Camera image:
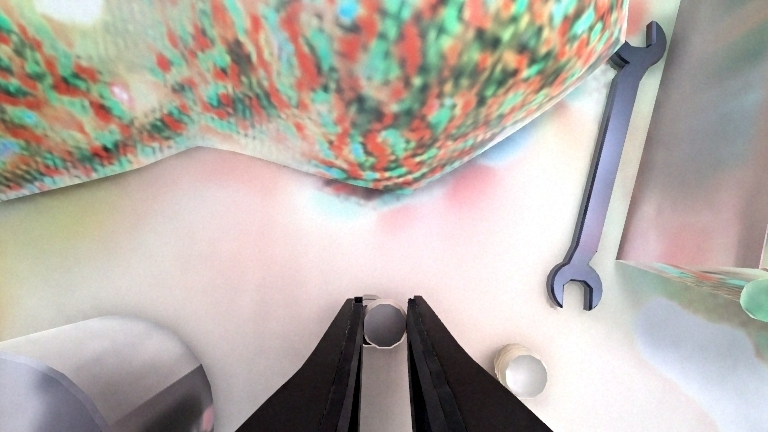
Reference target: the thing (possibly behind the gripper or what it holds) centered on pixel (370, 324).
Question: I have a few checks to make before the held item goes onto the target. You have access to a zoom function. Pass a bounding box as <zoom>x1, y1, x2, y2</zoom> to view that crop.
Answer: <zoom>320, 260, 440, 380</zoom>
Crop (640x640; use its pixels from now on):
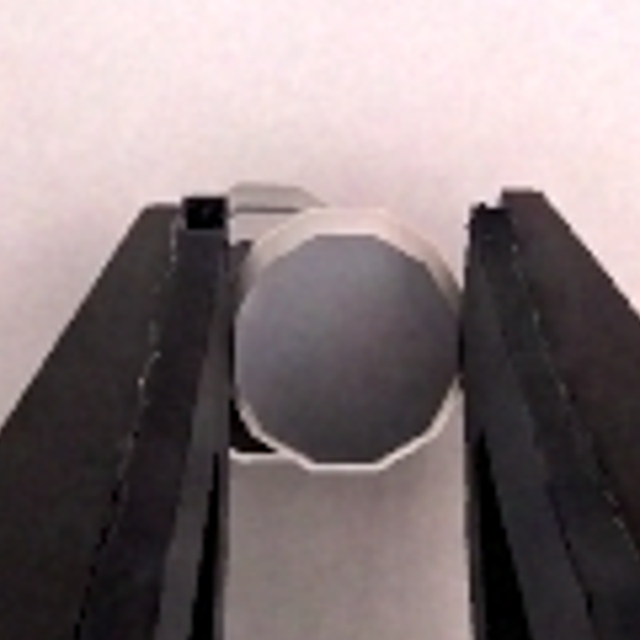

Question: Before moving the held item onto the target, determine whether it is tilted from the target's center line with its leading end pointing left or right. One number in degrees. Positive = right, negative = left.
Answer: 0

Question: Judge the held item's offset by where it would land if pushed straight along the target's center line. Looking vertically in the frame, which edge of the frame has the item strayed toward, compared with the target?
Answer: The top edge

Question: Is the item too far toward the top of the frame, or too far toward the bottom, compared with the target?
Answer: Too far toward the top

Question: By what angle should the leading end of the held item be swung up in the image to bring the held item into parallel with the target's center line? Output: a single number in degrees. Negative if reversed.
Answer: -1
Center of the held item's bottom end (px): [344, 327]
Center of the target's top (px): [268, 344]
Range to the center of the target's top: 10.9 cm
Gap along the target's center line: 3 mm
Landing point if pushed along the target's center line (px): [343, 316]
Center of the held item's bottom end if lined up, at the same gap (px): [267, 357]
